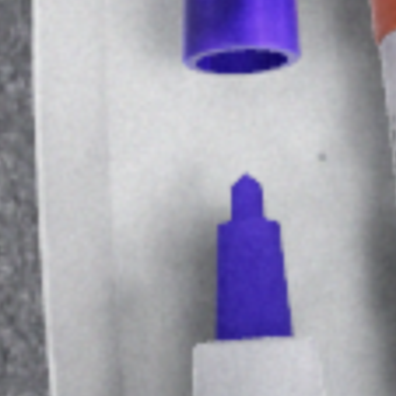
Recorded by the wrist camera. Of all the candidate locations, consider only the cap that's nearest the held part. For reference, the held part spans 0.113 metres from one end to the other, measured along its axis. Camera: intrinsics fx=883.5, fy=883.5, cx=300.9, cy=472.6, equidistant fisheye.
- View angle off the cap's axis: 74.8°

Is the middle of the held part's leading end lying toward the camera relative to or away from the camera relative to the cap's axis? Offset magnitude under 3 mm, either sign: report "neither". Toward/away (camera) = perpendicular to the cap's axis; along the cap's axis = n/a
neither
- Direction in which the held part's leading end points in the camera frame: [-0.06, -0.99, -0.10]
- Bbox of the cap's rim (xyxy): [195, 49, 287, 73]
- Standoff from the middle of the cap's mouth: 14.7 mm
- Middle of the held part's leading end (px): [245, 171]
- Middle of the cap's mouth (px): [241, 61]
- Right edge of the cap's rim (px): [288, 59]

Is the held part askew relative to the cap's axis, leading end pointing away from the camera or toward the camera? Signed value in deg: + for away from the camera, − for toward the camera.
5.9
